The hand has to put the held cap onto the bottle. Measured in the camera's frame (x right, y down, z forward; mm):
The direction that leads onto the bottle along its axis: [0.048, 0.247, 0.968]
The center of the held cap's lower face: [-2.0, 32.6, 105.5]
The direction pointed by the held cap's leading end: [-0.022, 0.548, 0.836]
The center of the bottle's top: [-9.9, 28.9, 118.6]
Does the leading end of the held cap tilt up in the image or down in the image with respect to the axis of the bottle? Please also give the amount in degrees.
19 deg down
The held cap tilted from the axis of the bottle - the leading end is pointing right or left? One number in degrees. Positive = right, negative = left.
-4
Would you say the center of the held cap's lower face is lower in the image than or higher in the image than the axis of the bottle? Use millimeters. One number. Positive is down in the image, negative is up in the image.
+7
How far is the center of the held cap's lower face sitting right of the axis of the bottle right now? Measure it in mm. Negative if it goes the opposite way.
+9
